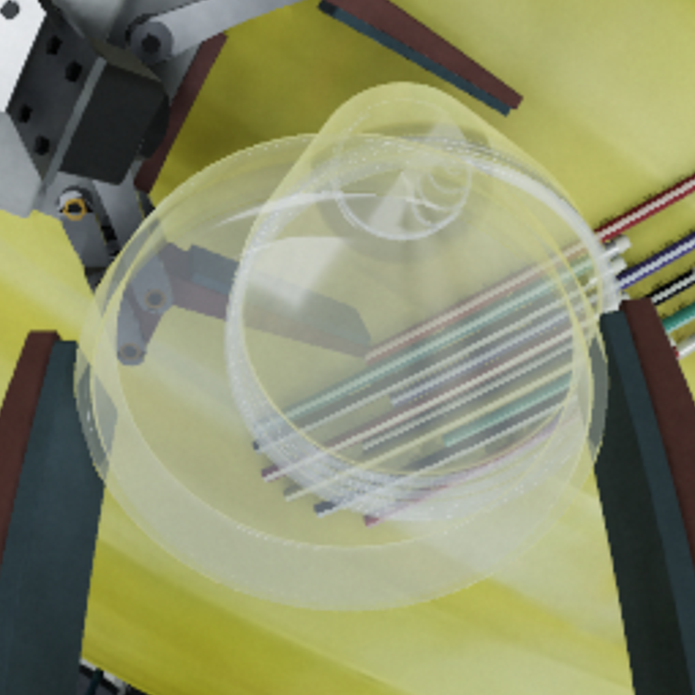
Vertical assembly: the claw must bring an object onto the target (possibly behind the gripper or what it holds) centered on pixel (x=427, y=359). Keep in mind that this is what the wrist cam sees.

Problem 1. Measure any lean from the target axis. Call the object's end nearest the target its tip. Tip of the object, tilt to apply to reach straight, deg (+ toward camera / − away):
-5.0°
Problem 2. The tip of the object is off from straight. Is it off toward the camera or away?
toward
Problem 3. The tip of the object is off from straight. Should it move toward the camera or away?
away
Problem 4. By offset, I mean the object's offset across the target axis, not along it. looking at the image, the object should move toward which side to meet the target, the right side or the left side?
the right side
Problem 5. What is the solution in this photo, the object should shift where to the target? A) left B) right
B
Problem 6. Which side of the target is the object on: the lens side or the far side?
the lens side
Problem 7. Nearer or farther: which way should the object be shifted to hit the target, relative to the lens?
Farther
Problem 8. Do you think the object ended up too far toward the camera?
Yes
